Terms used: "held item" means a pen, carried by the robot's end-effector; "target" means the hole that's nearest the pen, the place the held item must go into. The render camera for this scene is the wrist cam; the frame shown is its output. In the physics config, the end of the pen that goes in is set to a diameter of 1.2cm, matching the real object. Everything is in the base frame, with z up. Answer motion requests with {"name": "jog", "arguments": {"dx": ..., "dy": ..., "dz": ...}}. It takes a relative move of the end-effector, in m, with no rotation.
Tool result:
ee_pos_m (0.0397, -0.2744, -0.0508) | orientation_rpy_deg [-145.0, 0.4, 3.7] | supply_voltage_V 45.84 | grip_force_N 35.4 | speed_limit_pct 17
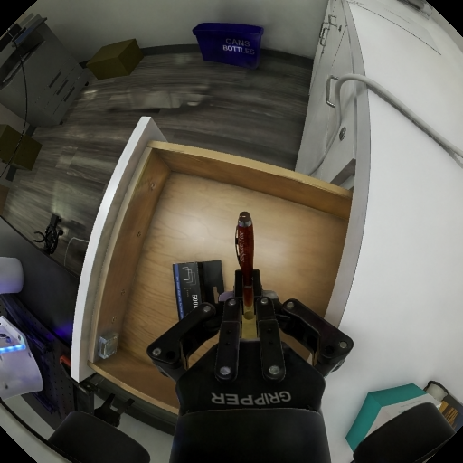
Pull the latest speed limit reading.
17%
